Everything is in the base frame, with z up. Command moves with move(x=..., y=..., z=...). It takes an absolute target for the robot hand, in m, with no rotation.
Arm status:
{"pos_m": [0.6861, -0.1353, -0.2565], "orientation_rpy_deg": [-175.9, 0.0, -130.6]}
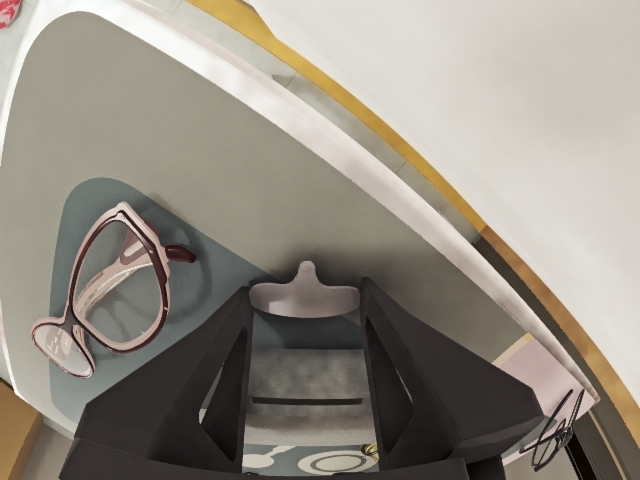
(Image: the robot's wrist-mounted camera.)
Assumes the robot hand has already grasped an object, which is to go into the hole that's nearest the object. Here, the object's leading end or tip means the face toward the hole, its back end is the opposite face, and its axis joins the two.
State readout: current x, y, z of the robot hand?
[0.6861, -0.1353, -0.2565]
